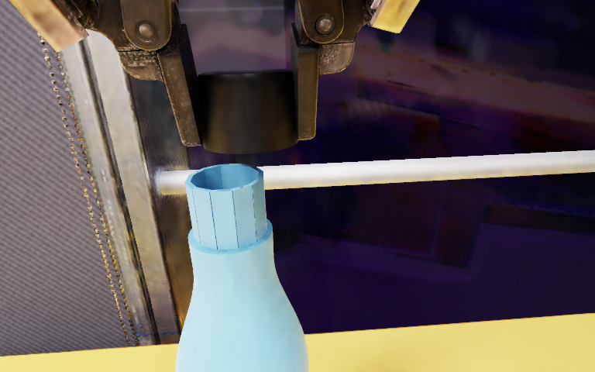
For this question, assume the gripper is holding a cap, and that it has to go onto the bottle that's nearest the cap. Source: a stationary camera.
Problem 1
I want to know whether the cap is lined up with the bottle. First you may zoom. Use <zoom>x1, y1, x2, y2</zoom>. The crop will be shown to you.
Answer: <zoom>180, 10, 440, 270</zoom>
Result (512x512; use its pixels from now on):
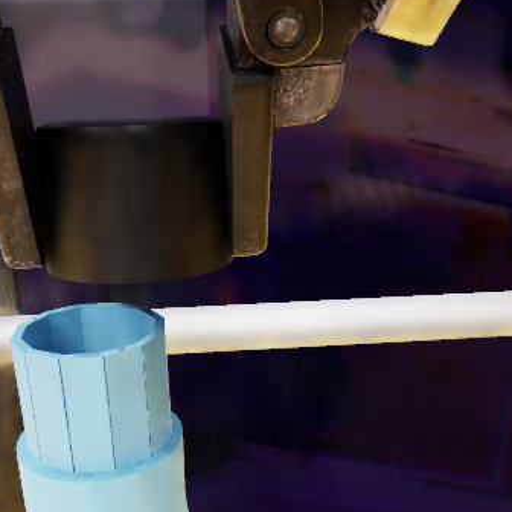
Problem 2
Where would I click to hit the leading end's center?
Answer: (141, 262)
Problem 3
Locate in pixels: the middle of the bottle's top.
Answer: (89, 327)
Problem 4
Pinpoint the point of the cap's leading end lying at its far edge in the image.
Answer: (136, 246)
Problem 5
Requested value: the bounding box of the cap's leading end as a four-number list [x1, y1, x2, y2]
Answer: [47, 245, 232, 284]
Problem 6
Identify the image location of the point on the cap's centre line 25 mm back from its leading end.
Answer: (130, 134)
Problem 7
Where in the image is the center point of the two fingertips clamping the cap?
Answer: (141, 239)
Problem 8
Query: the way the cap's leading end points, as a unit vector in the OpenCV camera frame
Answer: [0.04, 0.95, 0.32]
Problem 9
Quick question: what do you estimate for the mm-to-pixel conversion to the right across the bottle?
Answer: 4.9
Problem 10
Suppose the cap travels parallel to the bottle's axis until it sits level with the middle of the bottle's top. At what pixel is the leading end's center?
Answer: (146, 322)
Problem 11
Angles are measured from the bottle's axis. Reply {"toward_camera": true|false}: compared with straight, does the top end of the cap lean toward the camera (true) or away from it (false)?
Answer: {"toward_camera": false}
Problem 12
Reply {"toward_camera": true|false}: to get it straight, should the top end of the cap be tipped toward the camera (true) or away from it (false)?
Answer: {"toward_camera": true}
